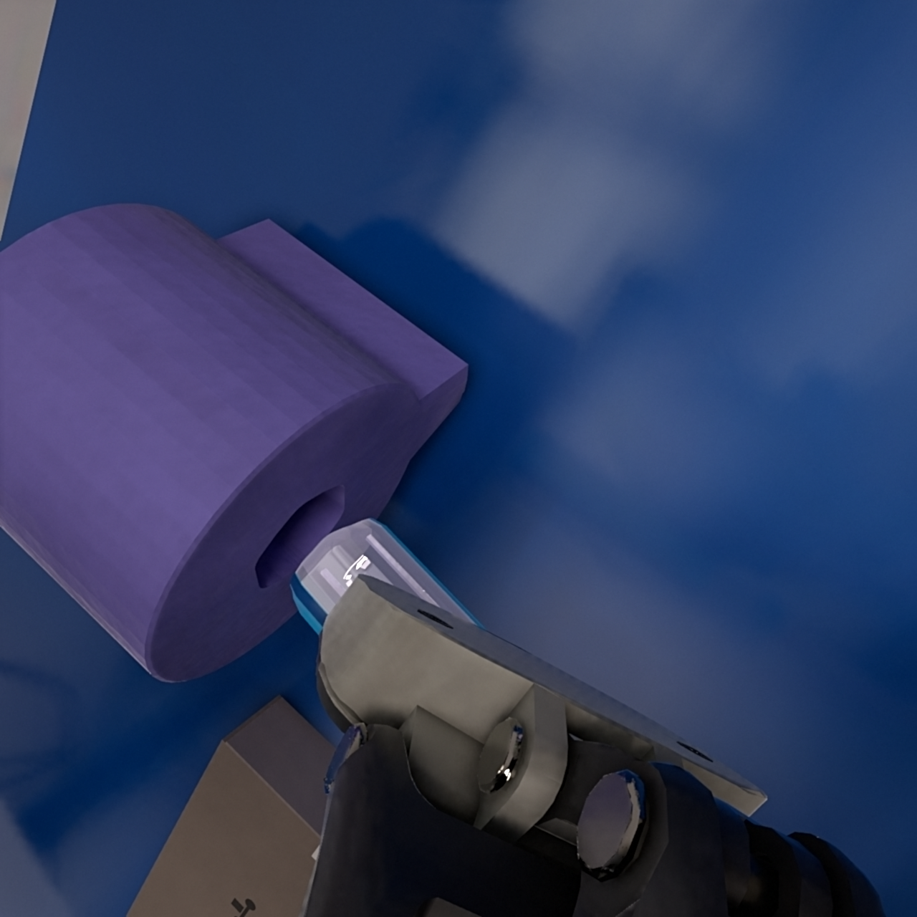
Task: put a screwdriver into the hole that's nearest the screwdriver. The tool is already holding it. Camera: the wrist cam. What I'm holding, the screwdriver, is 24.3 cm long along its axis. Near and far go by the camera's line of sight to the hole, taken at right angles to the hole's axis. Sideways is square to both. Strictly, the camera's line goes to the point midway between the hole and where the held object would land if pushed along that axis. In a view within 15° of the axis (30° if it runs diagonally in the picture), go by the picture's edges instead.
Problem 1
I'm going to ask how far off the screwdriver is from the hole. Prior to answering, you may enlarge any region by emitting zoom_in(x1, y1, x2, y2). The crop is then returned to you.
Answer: zoom_in(210, 440, 420, 650)
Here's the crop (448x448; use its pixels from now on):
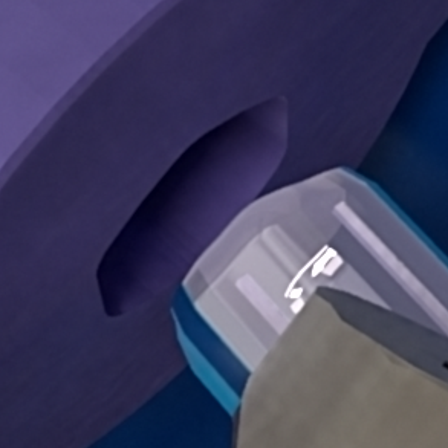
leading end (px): (252, 240)
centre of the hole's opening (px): (197, 206)
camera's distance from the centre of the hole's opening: 15.0 cm
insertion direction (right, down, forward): [-0.77, -0.59, 0.24]
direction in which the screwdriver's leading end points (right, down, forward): [-0.68, -0.64, 0.35]
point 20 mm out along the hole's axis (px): (362, 348)
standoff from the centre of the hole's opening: 5.4 mm
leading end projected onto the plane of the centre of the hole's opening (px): (208, 203)
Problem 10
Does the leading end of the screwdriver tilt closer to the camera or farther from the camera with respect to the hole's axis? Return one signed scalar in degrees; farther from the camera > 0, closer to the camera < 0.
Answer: 5
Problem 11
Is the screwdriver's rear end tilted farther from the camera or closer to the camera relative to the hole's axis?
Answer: closer
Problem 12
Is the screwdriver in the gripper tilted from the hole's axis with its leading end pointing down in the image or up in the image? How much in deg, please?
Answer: up, 7°
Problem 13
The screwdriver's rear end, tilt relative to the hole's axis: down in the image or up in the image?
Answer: down
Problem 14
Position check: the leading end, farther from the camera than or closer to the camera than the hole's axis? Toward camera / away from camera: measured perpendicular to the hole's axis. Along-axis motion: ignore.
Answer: farther
